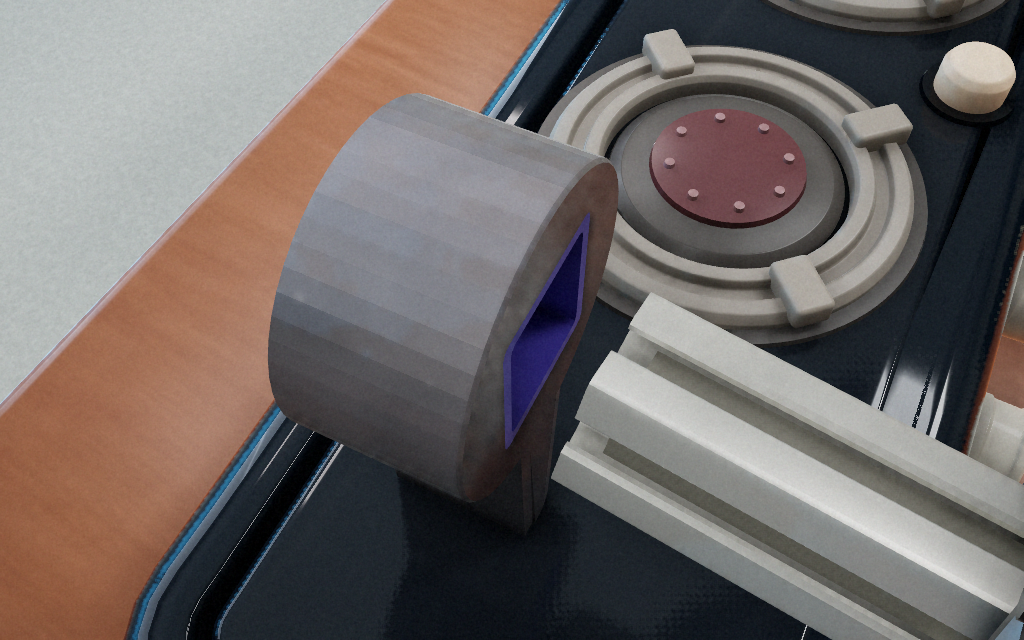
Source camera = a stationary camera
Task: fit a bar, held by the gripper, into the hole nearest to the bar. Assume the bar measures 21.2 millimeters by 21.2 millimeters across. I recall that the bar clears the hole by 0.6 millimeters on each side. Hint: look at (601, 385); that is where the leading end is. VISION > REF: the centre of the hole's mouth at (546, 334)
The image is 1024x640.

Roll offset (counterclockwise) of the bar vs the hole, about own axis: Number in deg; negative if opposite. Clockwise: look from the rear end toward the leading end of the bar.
-13.9
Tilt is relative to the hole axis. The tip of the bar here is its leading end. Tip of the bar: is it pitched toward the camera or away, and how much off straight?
Toward, 3.1°
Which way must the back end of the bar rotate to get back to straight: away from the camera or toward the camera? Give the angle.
Toward the camera, 3.1°
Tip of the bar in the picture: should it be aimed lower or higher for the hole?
lower
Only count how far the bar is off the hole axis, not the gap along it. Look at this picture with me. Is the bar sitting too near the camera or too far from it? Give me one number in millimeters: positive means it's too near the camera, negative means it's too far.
+1.9 mm
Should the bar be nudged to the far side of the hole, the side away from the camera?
Yes
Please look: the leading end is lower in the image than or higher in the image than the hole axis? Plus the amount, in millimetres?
3.7 mm lower
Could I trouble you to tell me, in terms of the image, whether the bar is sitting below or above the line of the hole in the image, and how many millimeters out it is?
Below, 3.7 mm
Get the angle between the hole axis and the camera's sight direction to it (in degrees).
77.4
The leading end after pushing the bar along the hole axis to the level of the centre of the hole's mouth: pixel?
(533, 357)
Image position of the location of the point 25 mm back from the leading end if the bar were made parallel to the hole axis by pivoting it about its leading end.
(777, 458)
